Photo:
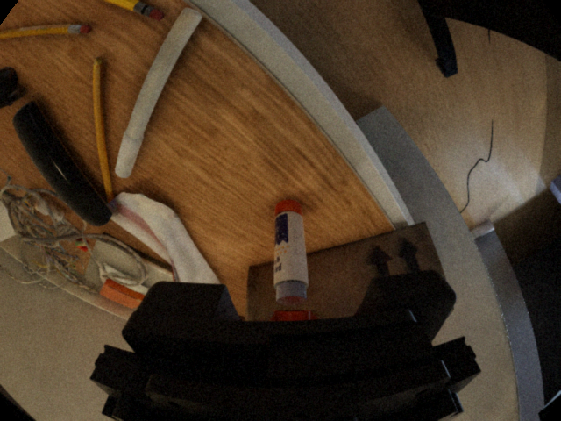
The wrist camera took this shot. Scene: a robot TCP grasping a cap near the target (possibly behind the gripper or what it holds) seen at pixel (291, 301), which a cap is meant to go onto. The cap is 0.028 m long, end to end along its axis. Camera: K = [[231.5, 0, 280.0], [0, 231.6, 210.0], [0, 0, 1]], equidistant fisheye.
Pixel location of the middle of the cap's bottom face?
(292, 310)

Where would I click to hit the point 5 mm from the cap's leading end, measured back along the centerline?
(292, 317)

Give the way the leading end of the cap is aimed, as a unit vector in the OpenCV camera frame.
[0.00, -0.92, 0.39]

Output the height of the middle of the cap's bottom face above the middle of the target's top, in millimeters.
7 mm

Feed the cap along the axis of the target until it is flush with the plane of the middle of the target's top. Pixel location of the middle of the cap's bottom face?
(292, 301)

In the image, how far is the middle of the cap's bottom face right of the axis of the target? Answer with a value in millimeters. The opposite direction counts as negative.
1

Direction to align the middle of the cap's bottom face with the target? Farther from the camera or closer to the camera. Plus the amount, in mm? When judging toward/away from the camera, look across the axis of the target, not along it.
Can't tell exactly from this view: probably between 3 mm closer and 7 mm farther. A closer look or another angle would help.

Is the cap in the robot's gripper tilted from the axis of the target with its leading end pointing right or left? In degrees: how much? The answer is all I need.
0°

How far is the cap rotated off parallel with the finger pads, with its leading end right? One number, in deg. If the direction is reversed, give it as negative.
1

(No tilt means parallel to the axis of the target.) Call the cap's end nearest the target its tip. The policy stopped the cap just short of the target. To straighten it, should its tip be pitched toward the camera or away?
Its tip should be pitched away from the camera.

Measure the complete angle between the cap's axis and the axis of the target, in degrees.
18°
